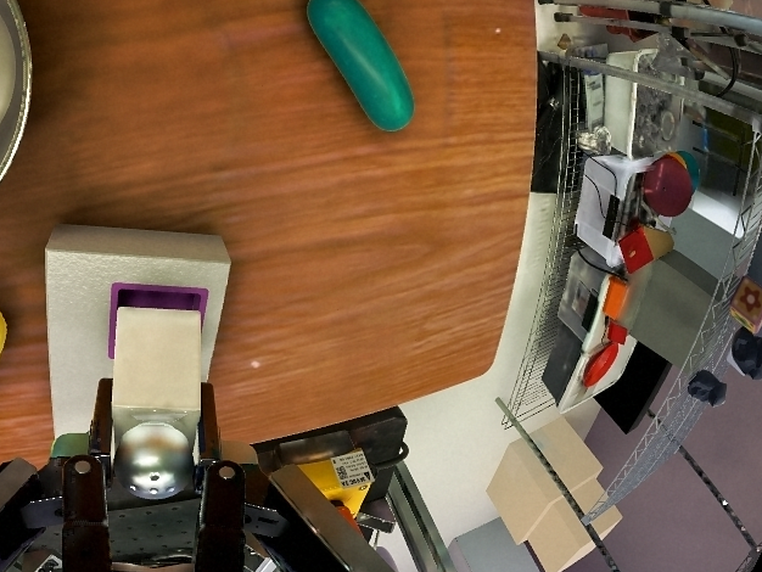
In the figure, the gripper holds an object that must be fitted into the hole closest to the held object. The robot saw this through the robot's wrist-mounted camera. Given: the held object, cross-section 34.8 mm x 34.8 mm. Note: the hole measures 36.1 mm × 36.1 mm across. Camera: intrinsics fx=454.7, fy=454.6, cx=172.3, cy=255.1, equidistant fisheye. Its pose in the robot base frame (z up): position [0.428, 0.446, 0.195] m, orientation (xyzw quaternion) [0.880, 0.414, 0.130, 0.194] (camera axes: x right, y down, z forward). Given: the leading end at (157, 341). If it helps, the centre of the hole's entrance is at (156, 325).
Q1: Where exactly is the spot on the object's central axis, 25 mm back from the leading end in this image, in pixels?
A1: (156, 378)
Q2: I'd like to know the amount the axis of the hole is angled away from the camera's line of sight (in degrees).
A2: 36
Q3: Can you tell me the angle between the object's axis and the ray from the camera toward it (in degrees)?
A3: 36
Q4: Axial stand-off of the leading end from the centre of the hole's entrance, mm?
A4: 9 mm
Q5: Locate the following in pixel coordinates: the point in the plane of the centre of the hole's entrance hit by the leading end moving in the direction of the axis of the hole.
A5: (156, 329)
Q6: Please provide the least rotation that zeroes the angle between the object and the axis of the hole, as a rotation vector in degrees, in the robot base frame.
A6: [-2, 3, 0]
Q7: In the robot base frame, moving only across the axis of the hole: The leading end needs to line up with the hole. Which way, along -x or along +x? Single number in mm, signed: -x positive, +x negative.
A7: 2
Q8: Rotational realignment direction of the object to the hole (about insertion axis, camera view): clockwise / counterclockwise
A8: clockwise
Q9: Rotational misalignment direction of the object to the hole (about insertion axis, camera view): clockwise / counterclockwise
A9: counterclockwise
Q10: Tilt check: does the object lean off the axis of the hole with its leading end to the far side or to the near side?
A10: far side
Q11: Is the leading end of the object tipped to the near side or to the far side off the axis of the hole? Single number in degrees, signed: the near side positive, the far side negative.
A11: -2
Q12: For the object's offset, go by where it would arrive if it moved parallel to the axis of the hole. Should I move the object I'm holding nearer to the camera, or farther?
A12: I should move it nearer.
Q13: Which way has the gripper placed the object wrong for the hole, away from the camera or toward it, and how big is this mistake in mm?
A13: Away from the camera, 2 mm.
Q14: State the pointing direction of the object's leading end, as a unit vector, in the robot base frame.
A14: [0.06, 0.03, -1.00]
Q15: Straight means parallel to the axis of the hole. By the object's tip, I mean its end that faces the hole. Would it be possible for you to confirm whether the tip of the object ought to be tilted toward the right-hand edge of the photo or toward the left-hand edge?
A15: It ought to be tilted toward the left-hand edge.
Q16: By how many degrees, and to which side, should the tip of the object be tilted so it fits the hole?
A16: 3° to the left
